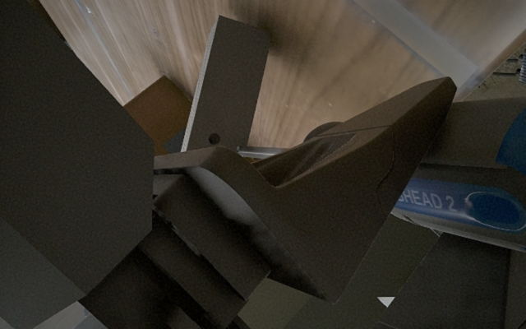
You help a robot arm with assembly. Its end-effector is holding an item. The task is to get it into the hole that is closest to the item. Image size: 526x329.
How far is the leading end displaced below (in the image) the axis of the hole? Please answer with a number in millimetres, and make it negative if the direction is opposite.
7
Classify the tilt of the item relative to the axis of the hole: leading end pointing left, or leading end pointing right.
left
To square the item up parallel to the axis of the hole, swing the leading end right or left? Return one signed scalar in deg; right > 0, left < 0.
7
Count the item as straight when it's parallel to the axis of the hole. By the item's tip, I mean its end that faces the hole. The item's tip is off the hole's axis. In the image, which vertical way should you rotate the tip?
Down
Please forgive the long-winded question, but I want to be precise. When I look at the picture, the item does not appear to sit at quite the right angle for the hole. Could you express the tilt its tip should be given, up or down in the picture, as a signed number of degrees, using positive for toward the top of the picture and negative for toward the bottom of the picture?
-5°
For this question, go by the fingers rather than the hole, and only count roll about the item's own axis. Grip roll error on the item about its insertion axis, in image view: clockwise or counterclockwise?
counterclockwise
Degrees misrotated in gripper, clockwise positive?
-27°
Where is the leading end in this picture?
(237, 150)
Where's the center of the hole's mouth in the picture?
(214, 139)
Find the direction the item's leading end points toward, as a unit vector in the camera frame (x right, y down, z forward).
[-0.38, -0.05, 0.92]
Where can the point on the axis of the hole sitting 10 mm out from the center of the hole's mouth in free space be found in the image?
(217, 137)
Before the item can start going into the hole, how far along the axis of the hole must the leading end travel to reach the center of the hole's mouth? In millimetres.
Can't tell exactly from nearly end-on: roughly 0 to 15 mm. A look from the side would settle it.
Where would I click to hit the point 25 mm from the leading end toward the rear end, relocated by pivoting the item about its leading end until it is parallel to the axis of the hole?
(247, 147)
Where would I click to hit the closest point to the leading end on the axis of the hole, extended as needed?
(215, 138)
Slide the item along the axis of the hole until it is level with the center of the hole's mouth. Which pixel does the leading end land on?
(235, 151)
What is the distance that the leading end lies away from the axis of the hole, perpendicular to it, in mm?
14
